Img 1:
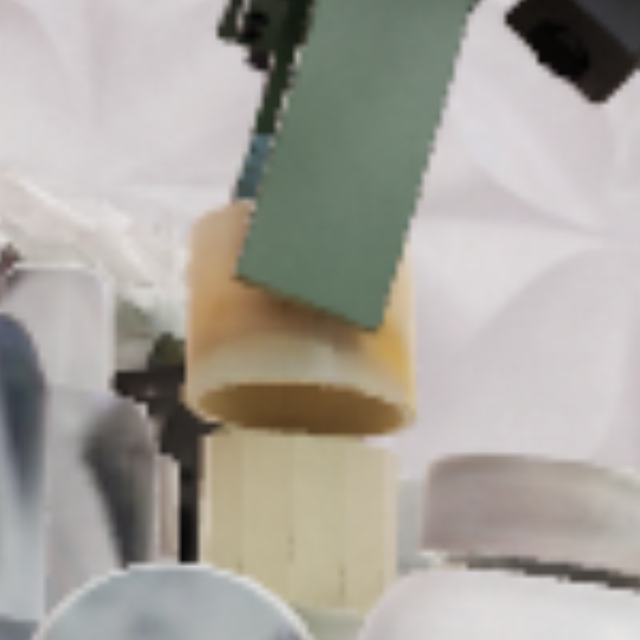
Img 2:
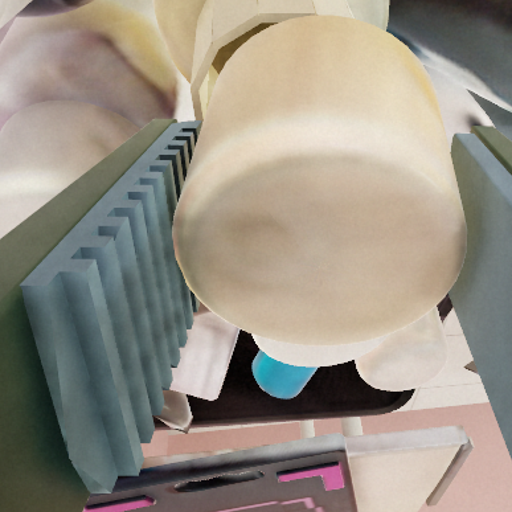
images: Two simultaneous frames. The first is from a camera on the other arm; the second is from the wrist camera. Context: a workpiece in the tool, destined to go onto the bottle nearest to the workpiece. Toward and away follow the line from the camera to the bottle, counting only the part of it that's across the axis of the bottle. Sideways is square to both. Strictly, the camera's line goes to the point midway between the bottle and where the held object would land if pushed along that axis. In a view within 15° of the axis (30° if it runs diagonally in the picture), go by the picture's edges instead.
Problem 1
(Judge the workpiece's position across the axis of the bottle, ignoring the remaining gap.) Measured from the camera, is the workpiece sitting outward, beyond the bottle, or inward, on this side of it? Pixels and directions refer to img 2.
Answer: Outward

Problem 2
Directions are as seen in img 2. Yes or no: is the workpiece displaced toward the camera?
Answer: No

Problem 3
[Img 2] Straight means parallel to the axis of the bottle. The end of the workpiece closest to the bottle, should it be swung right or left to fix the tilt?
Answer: It should be swung left.

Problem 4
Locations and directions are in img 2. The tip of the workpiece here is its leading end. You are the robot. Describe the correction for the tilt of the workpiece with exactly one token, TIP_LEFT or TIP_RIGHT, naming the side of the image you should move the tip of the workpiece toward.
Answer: TIP_LEFT

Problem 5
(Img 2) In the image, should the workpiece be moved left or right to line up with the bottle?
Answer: Left
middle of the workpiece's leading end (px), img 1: (301, 411)
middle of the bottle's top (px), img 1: (301, 445)
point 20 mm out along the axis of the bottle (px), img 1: (303, 334)
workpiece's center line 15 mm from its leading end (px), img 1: (301, 328)
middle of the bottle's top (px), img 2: (289, 110)
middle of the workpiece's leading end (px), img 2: (325, 132)
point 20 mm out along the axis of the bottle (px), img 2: (299, 179)
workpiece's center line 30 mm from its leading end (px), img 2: (324, 254)
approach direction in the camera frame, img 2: [-0.14, -0.73, 0.67]
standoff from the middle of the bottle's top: 5 mm
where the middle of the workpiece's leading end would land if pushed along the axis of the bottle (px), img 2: (321, 116)
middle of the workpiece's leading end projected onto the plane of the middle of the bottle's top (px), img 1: (300, 441)

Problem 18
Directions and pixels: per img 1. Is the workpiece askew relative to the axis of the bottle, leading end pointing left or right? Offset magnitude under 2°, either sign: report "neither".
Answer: neither

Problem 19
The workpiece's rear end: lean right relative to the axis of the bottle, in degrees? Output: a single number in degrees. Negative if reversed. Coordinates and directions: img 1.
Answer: -1.2
